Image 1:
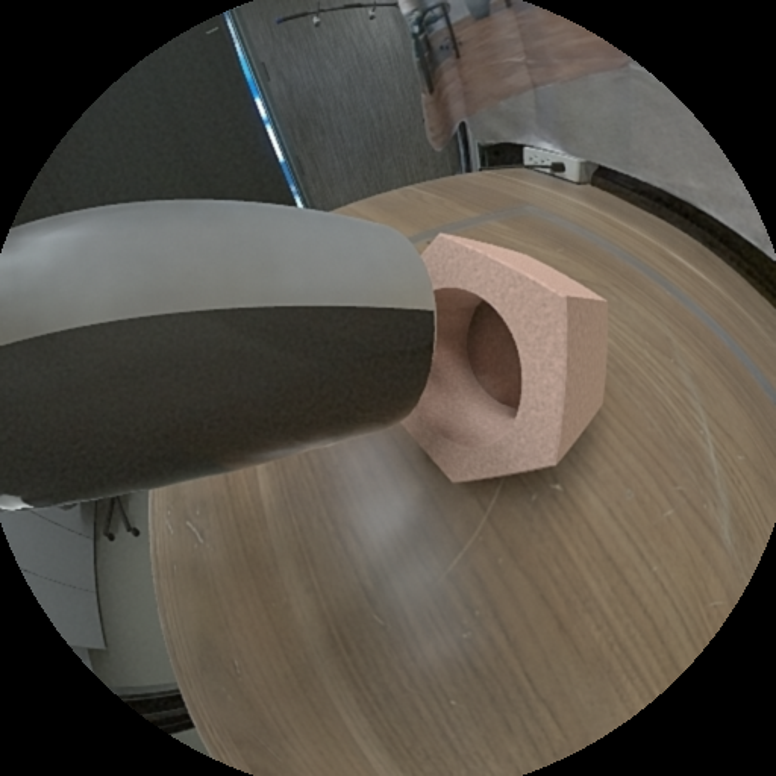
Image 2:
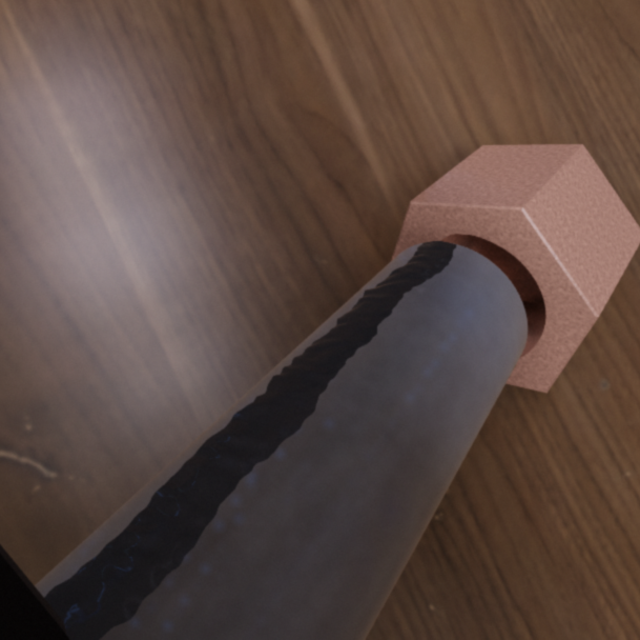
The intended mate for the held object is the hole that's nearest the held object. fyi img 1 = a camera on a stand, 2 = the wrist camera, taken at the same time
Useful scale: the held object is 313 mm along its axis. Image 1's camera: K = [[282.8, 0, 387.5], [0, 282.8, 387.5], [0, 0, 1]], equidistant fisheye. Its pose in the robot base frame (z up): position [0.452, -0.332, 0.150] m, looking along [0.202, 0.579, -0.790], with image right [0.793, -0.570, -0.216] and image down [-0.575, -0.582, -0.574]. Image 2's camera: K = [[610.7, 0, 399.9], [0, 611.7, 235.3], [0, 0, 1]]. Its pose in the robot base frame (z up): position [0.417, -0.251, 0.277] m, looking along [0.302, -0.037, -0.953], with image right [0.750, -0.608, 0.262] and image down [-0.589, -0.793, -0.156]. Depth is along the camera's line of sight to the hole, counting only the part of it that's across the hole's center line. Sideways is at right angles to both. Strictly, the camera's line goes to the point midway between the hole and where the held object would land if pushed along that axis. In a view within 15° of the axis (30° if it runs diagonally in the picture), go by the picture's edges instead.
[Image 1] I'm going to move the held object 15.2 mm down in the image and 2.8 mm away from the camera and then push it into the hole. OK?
Not yet. Tilt the held object's rear end 5° down in the image and 4° away from the camera, pivoting on its leading end. Then make that move, and slide it straight in.
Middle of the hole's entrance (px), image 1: (450, 369)
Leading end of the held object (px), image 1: (363, 326)
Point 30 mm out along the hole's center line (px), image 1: (362, 395)
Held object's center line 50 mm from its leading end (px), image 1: (118, 347)
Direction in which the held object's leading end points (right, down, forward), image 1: [0.77, -0.14, 0.62]
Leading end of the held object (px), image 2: (452, 313)
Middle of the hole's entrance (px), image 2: (478, 299)
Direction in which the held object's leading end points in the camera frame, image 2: [0.46, -0.39, 0.80]
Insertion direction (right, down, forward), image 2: [0.54, -0.44, 0.72]
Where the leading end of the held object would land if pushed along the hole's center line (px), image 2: (493, 267)
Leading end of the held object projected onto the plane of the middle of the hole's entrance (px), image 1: (446, 316)
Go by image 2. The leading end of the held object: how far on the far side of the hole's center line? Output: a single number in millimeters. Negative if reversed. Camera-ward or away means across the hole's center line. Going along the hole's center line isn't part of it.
-15.1
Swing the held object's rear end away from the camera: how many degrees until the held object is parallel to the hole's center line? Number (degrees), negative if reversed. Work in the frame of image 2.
6
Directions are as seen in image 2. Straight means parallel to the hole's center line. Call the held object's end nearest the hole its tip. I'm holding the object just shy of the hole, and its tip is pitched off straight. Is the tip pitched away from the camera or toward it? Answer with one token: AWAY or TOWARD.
AWAY
